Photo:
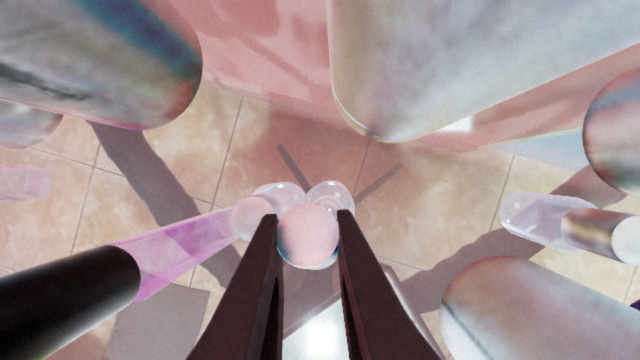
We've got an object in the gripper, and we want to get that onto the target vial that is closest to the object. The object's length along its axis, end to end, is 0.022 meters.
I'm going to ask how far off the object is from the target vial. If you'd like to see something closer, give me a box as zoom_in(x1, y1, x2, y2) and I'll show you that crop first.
zoom_in(250, 190, 390, 330)
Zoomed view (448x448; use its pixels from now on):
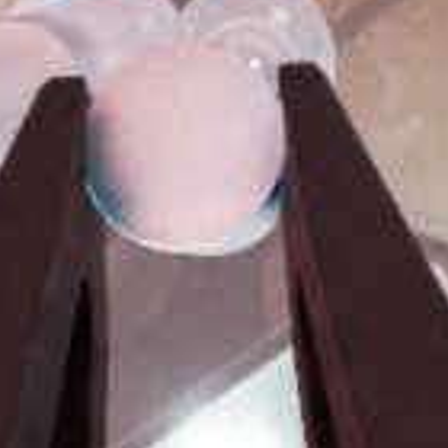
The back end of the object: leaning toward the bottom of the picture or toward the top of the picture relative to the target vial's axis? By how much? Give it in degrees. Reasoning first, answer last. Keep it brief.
Leading end at [211, 169]
20 mm back along its center line: [184, 143]
If it were straight, that would be at [191, 231]
The difference has a component of 83.9 px toward the top of the picture
At about 12.39 px/mm, that's 83.9 / 12.39 = 6.8 mm
Its back end leans asin(6.8 / 20) = 20° that way, so its leading end points toward the bottom of the picture
Answer: 20° up
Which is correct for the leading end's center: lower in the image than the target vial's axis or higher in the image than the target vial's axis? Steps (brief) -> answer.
Leading end at [211, 169], target vial at [245, 81]
Gap along the axis ≈ 16.9 mm
Pushed straight on, it lands at [222, 134]
Its miss has a component of 53.5 px toward the bottom of the picture
Scale that way ≈ 8.39 px/mm
Offset = 53.5 / 8.39 = 6.4 mm
Answer: lower
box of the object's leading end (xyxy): [130, 88, 293, 255]
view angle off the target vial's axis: 9°
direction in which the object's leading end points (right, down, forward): [0.09, 0.31, 0.95]
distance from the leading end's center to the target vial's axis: 6.9 mm
